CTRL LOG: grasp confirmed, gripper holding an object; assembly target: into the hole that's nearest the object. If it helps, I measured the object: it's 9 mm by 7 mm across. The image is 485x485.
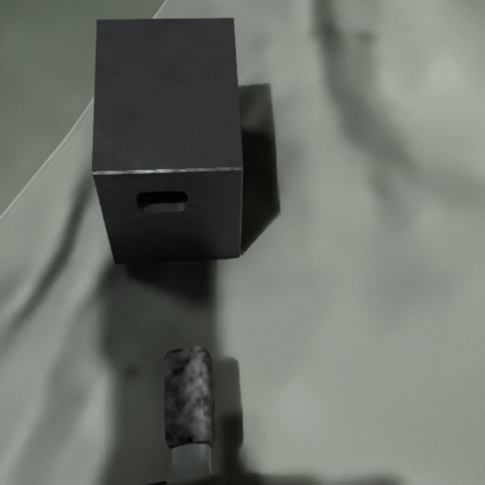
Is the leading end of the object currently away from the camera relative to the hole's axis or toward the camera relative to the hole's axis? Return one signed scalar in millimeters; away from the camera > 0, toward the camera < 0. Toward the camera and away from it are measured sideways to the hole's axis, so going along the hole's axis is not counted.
+6.4
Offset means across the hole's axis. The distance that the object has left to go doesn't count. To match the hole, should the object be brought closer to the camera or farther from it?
Closer
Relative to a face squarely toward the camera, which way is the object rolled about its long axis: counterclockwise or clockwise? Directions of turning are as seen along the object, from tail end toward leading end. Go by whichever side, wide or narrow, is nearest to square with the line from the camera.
counterclockwise
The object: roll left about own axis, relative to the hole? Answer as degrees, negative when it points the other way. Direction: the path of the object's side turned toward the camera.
+14
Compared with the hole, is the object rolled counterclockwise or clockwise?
counterclockwise
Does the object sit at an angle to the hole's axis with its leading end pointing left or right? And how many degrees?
0°
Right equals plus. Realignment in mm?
-4.7 mm
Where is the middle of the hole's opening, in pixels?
(162, 202)
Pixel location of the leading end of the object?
(188, 350)
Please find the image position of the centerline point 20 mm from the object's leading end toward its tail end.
(191, 449)
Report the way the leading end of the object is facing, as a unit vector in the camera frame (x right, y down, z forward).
[-0.09, -0.87, 0.49]
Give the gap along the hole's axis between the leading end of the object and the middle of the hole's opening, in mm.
30.8 mm
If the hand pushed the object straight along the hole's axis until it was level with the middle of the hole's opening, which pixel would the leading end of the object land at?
(184, 216)
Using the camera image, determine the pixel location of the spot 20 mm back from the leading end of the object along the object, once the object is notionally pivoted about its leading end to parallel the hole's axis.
(190, 450)
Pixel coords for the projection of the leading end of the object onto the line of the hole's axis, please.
(164, 339)
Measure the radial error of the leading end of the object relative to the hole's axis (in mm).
7.9 mm
